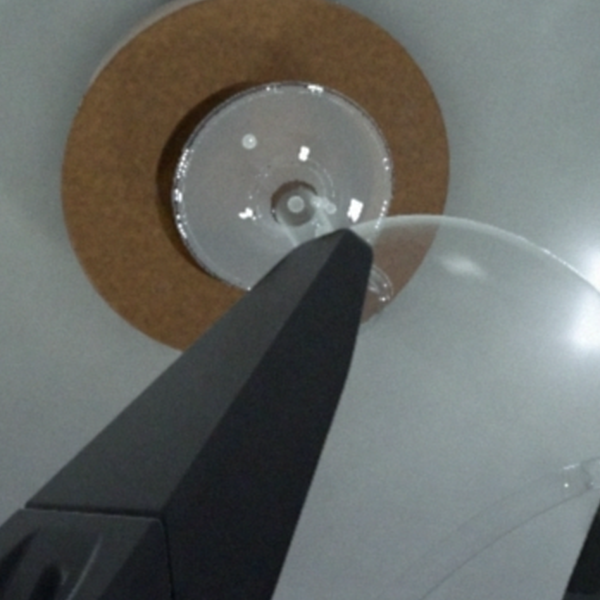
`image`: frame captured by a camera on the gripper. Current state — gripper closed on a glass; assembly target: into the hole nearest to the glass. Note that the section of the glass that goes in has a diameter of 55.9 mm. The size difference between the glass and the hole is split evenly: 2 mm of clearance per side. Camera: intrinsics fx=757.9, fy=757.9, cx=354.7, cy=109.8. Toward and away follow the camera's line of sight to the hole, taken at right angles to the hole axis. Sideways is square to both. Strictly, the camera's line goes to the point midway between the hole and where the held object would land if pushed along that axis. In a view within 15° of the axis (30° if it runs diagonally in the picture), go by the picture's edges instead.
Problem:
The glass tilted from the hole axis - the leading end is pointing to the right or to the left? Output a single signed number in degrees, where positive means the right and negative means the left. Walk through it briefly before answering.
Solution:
Leading end at [286, 189]
50 mm back along its center line: [331, 272]
If it were straight, that would be at [330, 272]
The difference has a component of 0.4 px to the right
At about 5.3 px/mm, that's 0.4 / 5.3 = 0.1 mm
Its tail end leans asin(0.1 / 50) = 0° that way
Answer: 0

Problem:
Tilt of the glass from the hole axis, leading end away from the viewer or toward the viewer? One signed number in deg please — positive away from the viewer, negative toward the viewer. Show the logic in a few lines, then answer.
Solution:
Leading end at [286, 189]
50 mm back along its center line: [331, 272]
If it were straight, that would be at [330, 272]
The difference has a component of 0.2 px away from the viewer
At about 4.71 px/mm, that's 0.2 / 4.71 = 0.0 mm
Its tail end leans asin(0.0 / 50) = 0° that way
Answer: 0

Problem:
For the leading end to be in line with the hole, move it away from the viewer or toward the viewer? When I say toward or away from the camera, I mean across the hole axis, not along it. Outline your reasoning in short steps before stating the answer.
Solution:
Leading end at [286, 189], hole at [268, 186]
Gap along the axis ≈ 16.2 mm
Pushed straight in, it lands at [276, 170]
Its miss has a component of 10.2 px toward the viewer
Scale that way ≈ 3.45 px/mm
Offset = 10.2 / 3.45 = 3.0 mm
Answer: away

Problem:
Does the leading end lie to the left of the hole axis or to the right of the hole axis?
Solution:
right
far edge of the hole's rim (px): [312, 274]
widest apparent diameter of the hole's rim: 222 px
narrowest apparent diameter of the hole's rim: 206 px
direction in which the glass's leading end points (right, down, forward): [-0.26, -0.22, 0.94]
